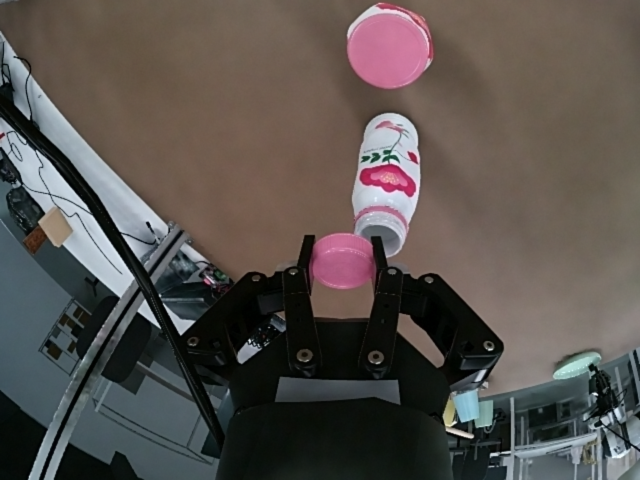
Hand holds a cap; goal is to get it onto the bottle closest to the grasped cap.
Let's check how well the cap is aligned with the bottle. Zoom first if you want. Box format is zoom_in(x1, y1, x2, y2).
zoom_in(250, 150, 430, 330)
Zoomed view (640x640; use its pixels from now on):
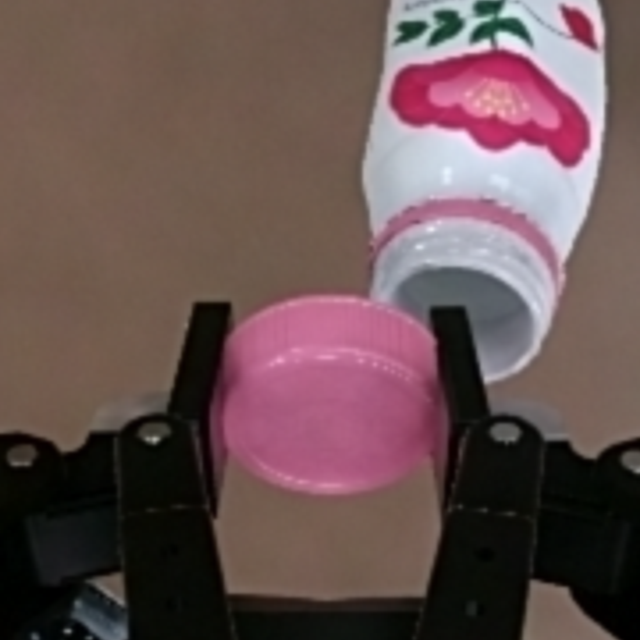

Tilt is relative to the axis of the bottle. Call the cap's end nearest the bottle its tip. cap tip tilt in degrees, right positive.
-11

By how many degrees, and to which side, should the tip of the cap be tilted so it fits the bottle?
11° to the right

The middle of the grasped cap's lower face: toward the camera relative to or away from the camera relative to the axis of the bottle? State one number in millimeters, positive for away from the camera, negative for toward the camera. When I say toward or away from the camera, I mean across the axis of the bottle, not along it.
-6

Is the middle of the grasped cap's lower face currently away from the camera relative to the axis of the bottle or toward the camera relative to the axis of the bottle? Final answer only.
Toward

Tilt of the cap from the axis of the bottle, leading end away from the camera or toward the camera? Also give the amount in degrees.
Away, 1 degree
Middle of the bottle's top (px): [457, 326]
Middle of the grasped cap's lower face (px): [331, 378]
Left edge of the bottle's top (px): [372, 308]
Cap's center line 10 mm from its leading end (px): [330, 421]
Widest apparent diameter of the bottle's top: 172 px
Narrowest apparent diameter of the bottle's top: 126 px
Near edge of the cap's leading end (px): [342, 294]
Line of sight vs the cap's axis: 48 degrees
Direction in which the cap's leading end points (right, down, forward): [0.06, -0.70, 0.71]
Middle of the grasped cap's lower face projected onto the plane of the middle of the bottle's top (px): [356, 282]
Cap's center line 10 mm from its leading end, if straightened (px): [320, 420]
